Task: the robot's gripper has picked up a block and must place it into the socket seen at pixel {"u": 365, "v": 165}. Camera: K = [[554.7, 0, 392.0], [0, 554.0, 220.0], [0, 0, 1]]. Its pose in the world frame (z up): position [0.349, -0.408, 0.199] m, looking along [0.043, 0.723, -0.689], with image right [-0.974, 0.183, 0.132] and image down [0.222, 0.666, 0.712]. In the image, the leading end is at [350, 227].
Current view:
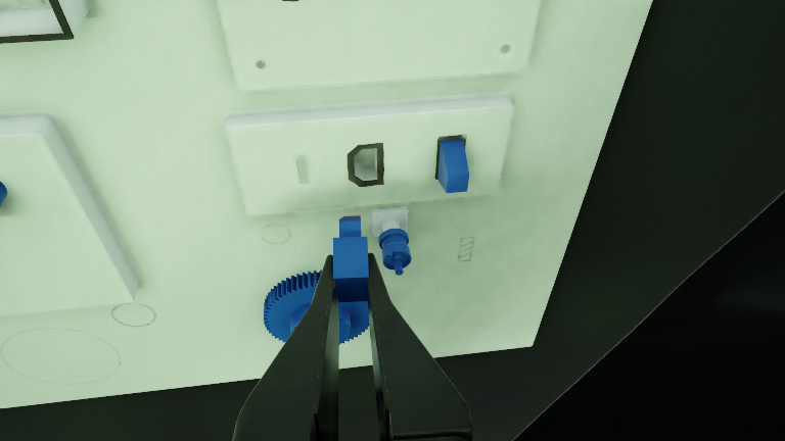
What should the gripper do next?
Tilt the block's back end 4 degrees right and 13 degrees towards the camera, pivoting on its leading end. Move the block 9.6 mm right and 0.9 mm away from the camera. Then guide it straight in.

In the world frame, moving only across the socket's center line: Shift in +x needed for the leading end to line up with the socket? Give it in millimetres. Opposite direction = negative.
-9.4

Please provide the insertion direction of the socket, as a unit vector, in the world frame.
[0.00, 0.00, -1.00]

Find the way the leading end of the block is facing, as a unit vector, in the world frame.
[-0.11, -0.20, -0.97]

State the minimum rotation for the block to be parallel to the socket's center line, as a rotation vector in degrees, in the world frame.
[12, -6, 0]

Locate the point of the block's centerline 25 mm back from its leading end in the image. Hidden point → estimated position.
[351, 286]

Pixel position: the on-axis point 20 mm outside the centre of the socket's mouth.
[370, 197]

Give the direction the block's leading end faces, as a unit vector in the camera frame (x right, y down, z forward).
[-0.06, -0.85, 0.52]

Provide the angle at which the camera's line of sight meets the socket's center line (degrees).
40 degrees

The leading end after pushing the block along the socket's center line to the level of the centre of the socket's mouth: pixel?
[343, 167]
